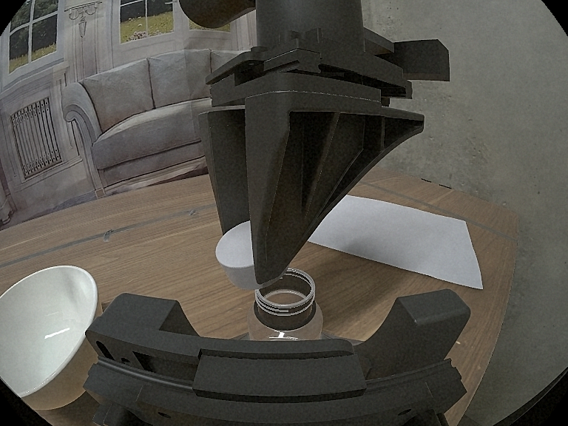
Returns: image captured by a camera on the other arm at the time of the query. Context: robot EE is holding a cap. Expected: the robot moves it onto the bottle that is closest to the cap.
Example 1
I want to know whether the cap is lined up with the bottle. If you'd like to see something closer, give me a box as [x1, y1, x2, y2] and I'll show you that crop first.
[170, 150, 370, 350]
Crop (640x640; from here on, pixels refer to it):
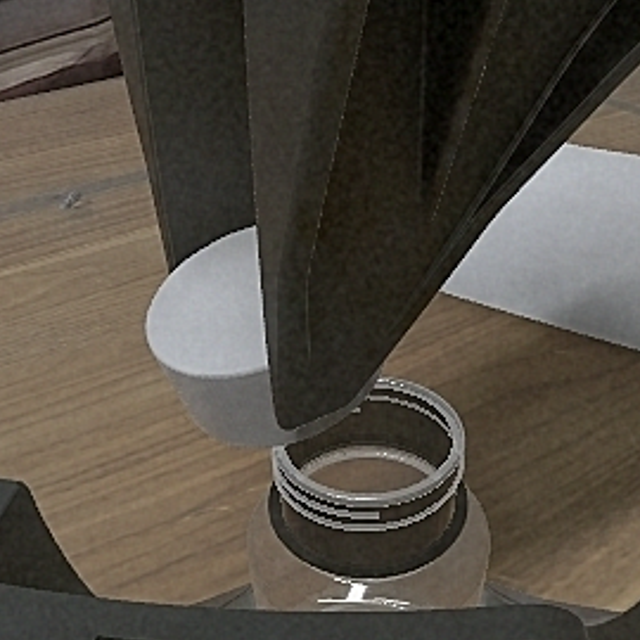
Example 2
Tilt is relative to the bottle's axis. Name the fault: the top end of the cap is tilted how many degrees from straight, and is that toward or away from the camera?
9 degrees toward the camera
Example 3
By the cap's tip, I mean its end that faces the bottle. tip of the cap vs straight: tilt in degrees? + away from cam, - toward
+9°
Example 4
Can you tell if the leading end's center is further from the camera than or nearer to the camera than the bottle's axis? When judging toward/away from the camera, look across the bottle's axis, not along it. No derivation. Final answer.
further
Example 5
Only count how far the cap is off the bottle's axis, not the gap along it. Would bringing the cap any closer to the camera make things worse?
No
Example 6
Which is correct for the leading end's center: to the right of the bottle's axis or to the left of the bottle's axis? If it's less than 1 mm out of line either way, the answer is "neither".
left
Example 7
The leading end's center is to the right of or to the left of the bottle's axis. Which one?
left
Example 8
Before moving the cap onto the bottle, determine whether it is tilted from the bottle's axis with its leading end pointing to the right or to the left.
right
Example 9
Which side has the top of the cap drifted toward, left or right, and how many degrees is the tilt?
Left, 14°
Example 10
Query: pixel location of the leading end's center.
(283, 370)
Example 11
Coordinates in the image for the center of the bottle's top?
(368, 431)
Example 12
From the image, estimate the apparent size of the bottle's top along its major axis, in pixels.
194
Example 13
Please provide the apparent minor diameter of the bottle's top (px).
127
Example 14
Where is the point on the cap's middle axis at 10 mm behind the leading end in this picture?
(264, 329)
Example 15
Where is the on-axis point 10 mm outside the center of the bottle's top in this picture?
(367, 385)
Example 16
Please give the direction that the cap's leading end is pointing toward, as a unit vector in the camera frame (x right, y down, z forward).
[0.24, 0.81, 0.54]
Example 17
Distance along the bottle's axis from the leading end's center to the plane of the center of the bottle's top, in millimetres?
7.1 mm
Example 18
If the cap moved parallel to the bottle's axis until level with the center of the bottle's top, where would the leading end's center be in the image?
(286, 401)
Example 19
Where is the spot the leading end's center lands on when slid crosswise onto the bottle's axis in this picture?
(367, 398)
